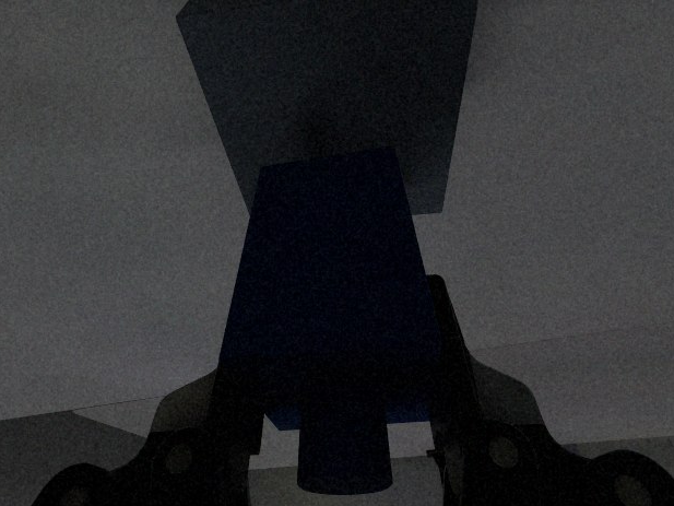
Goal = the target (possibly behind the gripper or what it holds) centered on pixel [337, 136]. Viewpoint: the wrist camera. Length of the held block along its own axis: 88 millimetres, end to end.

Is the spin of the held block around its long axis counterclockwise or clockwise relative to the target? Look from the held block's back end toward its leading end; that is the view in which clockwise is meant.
Counterclockwise
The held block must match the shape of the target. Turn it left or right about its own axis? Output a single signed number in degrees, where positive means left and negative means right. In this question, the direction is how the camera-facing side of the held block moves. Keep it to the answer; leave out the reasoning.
-4
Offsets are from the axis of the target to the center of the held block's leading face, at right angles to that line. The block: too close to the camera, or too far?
Too far
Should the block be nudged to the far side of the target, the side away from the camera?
No
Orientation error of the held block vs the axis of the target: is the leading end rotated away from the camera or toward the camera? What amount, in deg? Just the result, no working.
3° away
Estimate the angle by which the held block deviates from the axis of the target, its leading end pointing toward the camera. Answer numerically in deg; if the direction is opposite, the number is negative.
-3
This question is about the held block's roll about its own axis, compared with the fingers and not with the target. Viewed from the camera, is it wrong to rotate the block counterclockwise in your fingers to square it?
Yes
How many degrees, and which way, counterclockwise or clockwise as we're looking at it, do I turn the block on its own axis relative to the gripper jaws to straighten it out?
5 degrees clockwise
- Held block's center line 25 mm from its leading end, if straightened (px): (338, 260)
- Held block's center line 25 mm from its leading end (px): (338, 258)
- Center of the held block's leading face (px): (336, 208)
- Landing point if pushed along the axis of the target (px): (335, 167)
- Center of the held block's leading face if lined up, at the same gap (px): (338, 177)
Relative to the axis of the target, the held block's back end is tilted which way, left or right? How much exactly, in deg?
0°
